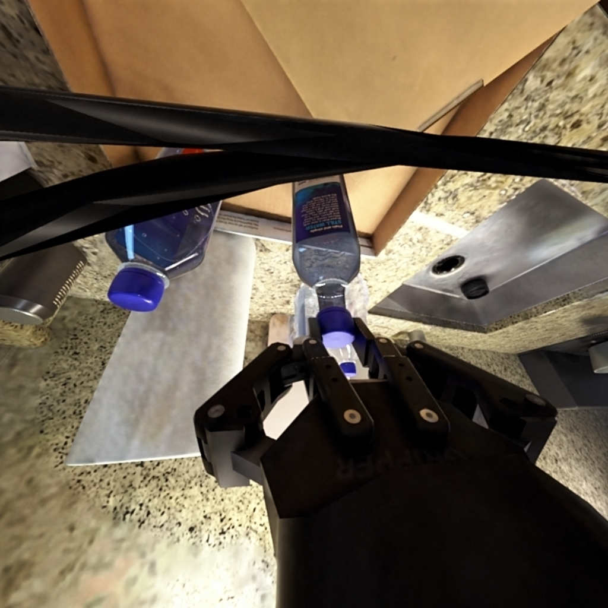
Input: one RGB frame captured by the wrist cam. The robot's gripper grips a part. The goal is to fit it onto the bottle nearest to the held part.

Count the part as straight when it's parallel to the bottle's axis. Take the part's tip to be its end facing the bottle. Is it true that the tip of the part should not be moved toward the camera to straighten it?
No
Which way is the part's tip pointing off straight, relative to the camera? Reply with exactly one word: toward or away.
away
